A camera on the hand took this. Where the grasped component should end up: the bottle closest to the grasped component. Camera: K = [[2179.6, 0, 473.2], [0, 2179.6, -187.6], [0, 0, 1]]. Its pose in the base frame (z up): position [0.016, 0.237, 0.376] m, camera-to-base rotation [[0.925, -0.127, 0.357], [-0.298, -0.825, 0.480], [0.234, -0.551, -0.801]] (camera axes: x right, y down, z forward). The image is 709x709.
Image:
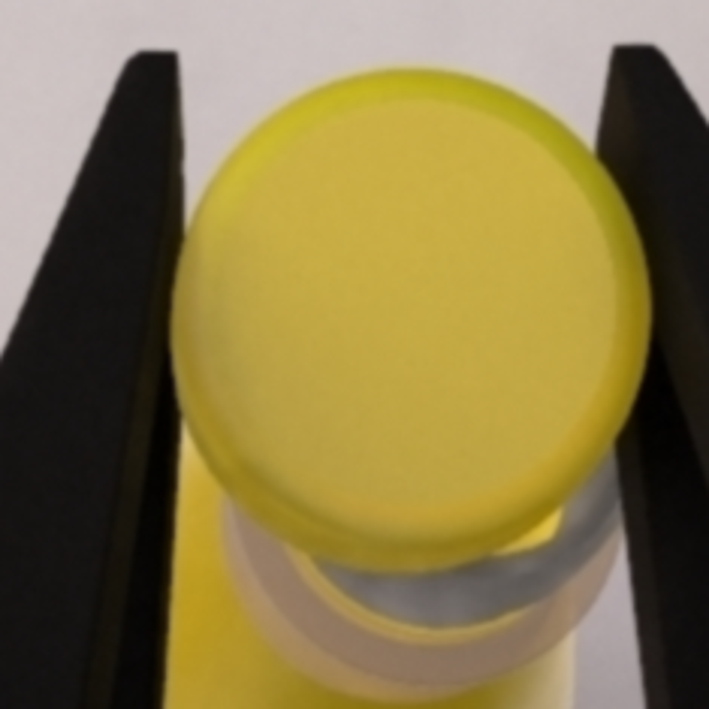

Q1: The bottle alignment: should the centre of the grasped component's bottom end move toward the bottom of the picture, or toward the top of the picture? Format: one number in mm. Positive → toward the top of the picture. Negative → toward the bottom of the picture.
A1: -0.3
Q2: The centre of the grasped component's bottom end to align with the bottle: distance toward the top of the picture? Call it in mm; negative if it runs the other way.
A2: -0.3
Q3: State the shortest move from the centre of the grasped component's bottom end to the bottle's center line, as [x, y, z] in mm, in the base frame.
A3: [7.9, -2.9, 0.0]
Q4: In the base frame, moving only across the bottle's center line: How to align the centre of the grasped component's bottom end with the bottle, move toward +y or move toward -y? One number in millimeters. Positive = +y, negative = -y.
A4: -2.9
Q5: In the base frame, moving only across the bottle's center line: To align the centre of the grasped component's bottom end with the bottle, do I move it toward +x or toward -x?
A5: +x
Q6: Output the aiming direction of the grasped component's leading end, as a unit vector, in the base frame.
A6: [0.20, 0.18, -0.96]
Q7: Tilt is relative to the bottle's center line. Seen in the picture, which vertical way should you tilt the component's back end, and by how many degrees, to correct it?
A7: Up, 14°
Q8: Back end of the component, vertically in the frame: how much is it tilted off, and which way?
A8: 14°, down
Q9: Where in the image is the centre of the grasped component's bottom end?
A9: [399, 334]
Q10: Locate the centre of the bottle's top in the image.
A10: [476, 406]
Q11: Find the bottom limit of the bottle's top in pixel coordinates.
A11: [476, 585]
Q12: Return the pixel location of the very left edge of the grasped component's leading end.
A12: [172, 318]
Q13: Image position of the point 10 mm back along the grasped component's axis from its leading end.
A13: [408, 314]
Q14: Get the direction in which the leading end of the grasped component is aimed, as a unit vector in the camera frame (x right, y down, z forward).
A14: [-0.09, 0.35, 0.93]
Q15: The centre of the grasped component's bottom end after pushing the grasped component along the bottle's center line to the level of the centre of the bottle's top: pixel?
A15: [365, 393]
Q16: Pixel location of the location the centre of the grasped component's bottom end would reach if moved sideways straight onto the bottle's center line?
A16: [516, 349]
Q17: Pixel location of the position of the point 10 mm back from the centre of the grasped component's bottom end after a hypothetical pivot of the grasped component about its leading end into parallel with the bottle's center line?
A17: [430, 279]
